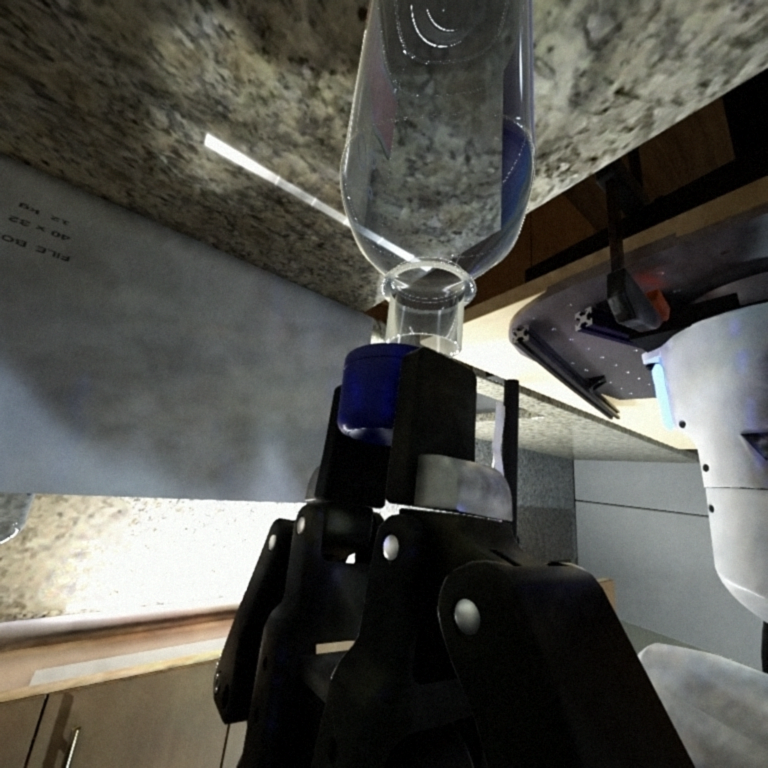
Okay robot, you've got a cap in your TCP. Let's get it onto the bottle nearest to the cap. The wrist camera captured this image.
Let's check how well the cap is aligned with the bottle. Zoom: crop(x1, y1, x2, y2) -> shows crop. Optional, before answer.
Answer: crop(320, 240, 540, 460)
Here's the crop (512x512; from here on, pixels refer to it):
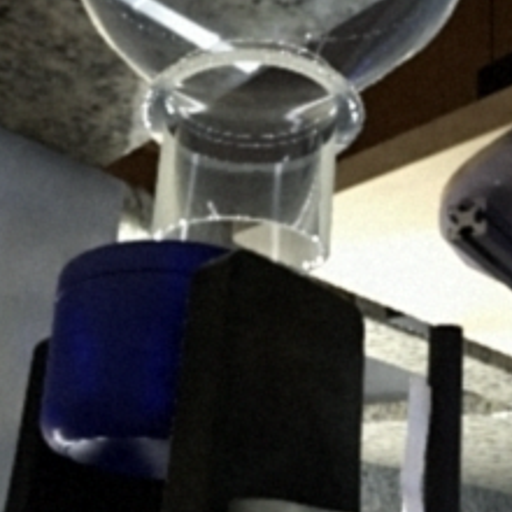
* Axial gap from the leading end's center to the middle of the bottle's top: 9.2 mm
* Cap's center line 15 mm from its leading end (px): [165, 403]
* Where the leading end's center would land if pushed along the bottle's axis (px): [180, 228]
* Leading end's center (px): [174, 293]
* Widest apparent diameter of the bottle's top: 180 px
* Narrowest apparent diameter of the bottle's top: 67 px
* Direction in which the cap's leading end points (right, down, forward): [0.09, -0.93, 0.36]
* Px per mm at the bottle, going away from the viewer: 2.7
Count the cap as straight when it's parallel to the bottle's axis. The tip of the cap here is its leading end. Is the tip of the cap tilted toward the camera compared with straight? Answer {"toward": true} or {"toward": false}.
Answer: {"toward": false}
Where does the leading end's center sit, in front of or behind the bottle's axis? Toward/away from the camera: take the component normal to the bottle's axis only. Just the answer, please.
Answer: In front
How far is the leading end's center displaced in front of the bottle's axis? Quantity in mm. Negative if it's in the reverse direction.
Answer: 6.3
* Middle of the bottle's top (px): [239, 251]
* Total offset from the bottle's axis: 10.4 mm
